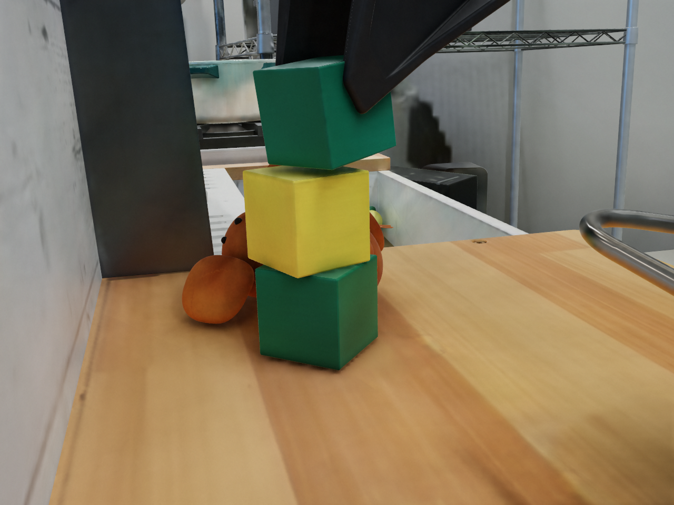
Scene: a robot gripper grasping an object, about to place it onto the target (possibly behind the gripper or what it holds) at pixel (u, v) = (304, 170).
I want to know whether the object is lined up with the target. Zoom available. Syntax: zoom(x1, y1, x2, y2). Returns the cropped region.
zoom(170, 0, 480, 310)
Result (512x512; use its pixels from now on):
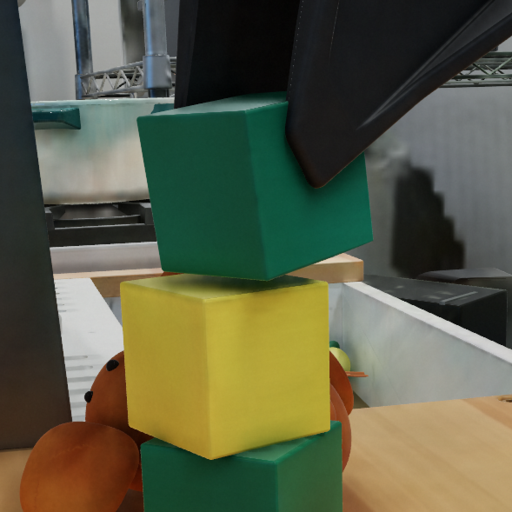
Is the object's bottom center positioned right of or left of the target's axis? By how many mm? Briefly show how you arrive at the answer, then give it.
Bottom at (267, 257), target at (222, 281)
Gap along the axis ≈ 3.9 mm
Pushed straight on, it lands at (268, 278)
Its miss has a component of 46.0 px right
Scale that way ≈ 5.27 px/mm
Offset = 46.0 / 5.27 = 8.7 mm
So: right, 8.7 mm
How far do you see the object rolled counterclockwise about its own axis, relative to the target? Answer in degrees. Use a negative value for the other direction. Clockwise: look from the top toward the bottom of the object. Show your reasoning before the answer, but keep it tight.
Across its bottom, its midline runs from (211, 277) to (319, 239)
Matched to the target, that would run from (204, 276) to (327, 240)
So it's rolled about 9° counterclockwise
So: 9
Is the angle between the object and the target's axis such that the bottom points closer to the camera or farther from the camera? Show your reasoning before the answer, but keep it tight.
If it were straight, the object would be seen about 82° from end-on
It's seen about 78° from end-on
Its top leans 82 - 78 = 4° closer to the camera, so its bottom points farther from the camera
So: farther
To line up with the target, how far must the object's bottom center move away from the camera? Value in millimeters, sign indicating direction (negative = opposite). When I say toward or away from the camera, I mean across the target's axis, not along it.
-2.3
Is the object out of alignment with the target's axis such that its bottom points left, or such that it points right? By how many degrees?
right, 6°
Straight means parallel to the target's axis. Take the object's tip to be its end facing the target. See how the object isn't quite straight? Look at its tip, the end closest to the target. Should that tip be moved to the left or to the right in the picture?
Left
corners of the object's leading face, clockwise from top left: (160, 272), (268, 237), (375, 242), (267, 282)
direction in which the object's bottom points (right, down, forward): [0.13, 0.93, 0.34]
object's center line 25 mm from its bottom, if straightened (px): (264, 121)
